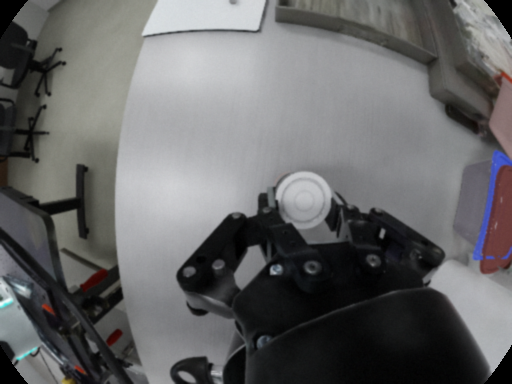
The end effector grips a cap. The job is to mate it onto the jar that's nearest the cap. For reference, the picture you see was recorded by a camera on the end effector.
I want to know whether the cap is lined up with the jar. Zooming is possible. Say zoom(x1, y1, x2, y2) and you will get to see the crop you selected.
zoom(240, 150, 340, 250)
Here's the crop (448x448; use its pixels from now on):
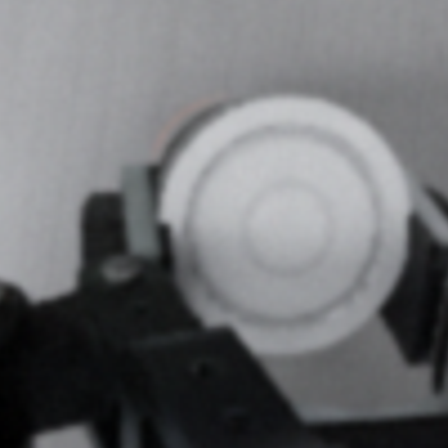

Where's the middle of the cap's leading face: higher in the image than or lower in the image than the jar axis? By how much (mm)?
0 mm

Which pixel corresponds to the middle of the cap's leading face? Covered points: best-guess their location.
(272, 215)

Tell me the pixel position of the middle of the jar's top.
(263, 209)

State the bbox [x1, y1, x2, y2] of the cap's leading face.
[152, 93, 387, 332]

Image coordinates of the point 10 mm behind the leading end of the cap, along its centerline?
(284, 225)

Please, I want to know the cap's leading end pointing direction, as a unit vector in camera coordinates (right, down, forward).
[0.02, -0.14, 0.99]

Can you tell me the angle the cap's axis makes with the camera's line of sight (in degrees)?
15°

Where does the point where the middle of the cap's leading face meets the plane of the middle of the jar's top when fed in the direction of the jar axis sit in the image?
(264, 208)
